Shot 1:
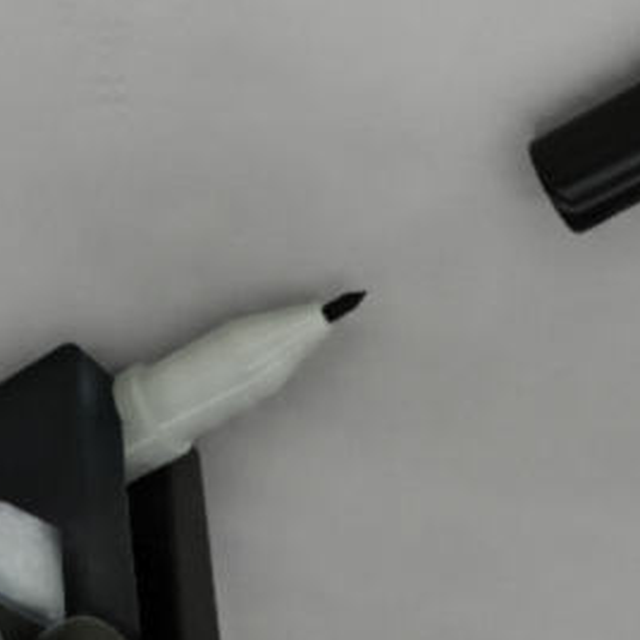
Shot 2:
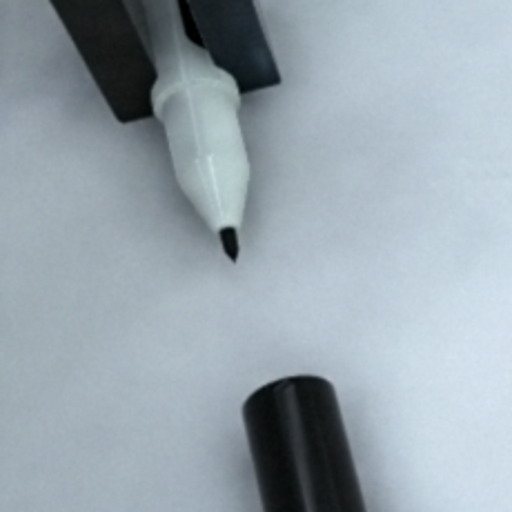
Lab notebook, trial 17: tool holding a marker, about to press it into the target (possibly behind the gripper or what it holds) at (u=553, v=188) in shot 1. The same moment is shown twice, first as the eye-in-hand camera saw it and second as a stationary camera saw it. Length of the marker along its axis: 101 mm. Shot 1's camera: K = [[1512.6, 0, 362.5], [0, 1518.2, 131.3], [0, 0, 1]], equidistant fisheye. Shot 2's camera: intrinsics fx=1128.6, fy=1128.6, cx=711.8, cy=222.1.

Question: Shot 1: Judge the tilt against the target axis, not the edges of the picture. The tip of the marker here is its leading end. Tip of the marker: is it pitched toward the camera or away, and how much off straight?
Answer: Away, 2°

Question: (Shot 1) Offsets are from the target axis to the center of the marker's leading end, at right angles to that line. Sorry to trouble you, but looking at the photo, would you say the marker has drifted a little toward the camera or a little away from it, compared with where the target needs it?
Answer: away

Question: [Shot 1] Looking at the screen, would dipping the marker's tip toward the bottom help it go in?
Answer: Yes

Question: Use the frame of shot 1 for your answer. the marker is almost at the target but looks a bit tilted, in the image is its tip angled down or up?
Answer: its tip is angled up.

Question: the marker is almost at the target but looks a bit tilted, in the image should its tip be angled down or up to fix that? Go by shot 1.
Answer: its tip should be angled down.
